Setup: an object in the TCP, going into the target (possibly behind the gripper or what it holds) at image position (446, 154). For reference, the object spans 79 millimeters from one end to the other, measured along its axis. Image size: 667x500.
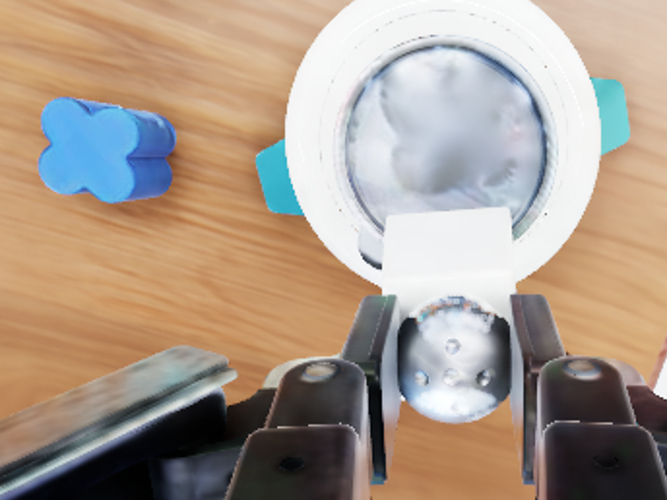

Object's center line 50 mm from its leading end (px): (454, 330)
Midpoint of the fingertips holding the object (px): (455, 338)
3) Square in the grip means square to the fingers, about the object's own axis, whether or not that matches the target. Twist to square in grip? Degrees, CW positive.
+4°
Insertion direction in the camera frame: [-0.04, -0.22, 0.97]
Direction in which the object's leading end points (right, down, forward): [-0.02, -0.33, 0.94]
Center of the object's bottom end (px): (451, 269)
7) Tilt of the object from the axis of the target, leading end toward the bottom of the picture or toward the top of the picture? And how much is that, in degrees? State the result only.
Up, 7 deg
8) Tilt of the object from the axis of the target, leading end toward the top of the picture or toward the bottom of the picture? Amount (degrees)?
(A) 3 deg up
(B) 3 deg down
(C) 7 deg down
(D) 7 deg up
D
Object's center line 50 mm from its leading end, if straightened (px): (458, 304)
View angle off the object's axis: 16 deg
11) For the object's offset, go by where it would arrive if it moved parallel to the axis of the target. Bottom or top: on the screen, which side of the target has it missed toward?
bottom
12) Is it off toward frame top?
No
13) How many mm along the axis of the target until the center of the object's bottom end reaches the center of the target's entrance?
Hard to tell from nearly end-on: probably 0 to 7 mm. A side view would settle it.
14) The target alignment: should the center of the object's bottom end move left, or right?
Left
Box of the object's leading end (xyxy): [385, 205, 514, 329]
